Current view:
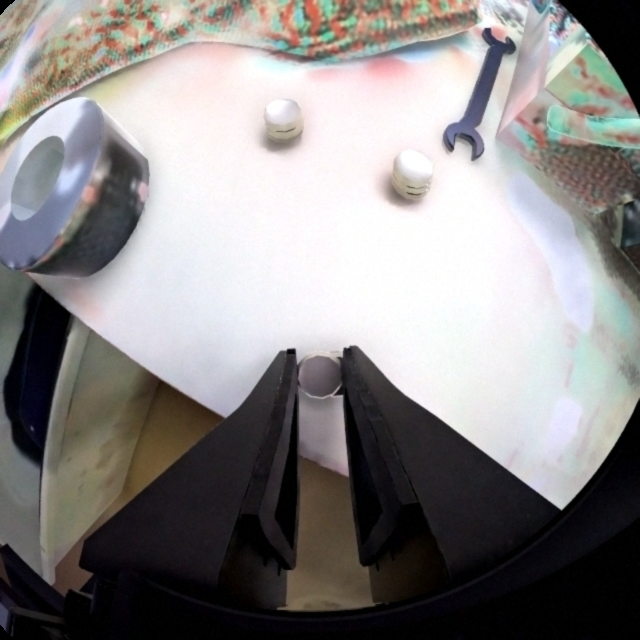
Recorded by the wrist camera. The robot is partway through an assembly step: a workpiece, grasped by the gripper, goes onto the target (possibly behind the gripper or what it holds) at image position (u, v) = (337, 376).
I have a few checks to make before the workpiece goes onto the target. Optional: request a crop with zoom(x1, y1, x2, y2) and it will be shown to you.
zoom(220, 310, 380, 470)
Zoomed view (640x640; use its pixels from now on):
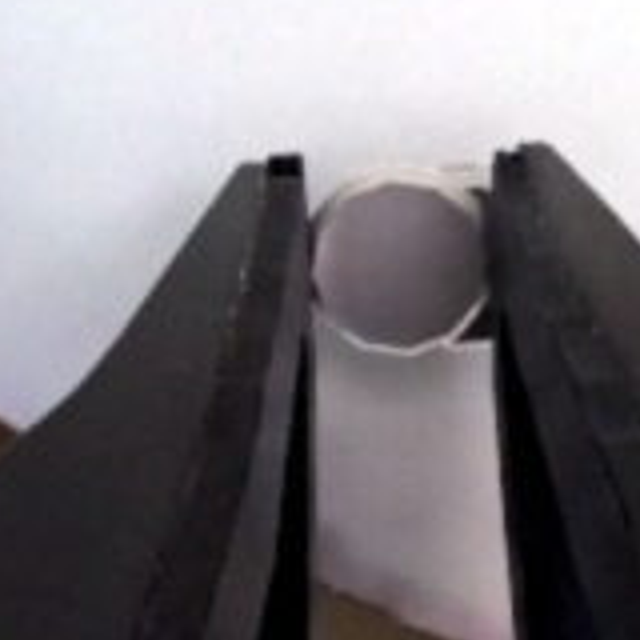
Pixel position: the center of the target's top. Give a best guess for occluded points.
[468, 266]
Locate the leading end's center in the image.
[398, 253]
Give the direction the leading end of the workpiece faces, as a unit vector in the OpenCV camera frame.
[-0.02, -0.07, 1.00]
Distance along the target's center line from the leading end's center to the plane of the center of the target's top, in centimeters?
Unclear when looking along the axis: about 0.00 to 0.80 cm. A side view would help.
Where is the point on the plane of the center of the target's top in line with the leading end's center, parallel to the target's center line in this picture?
[398, 247]
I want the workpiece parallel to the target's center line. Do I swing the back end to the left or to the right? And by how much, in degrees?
left, 1°
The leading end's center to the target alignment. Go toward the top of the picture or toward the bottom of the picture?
down
